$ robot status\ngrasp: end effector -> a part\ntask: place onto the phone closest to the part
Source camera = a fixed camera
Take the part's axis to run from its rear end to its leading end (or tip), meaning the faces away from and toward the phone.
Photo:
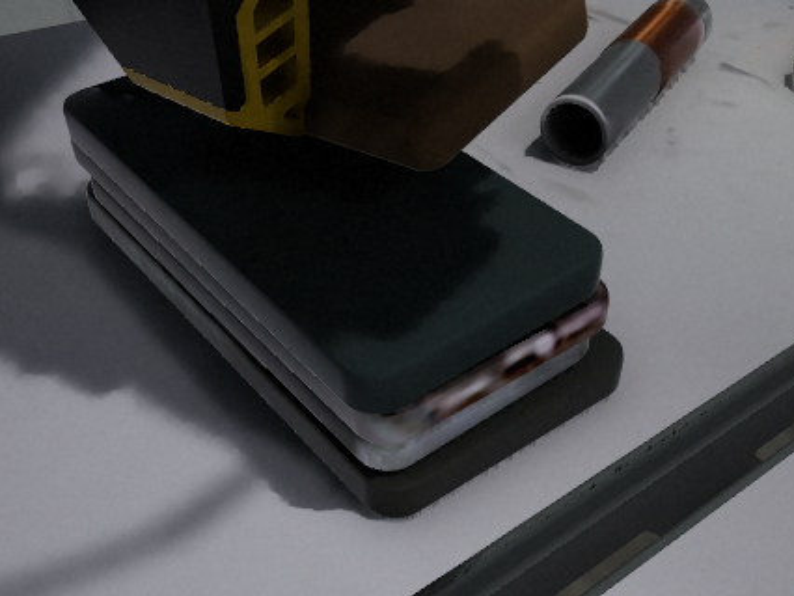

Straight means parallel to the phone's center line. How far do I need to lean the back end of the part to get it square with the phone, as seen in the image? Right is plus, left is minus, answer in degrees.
14°
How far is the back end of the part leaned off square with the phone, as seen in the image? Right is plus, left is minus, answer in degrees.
-14°
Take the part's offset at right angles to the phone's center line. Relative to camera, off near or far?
Far
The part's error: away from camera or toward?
Away from the camera.
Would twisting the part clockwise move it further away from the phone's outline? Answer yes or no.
No
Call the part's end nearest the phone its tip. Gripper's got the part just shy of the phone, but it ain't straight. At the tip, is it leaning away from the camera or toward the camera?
Away
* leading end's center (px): [374, 65]
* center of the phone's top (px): [306, 163]
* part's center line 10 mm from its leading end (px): [364, 30]
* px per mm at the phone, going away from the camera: 2.0
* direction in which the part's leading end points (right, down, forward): [0.23, 0.66, 0.71]
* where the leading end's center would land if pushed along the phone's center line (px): [377, 130]
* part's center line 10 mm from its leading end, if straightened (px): [373, 28]
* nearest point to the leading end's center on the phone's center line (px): [300, 96]
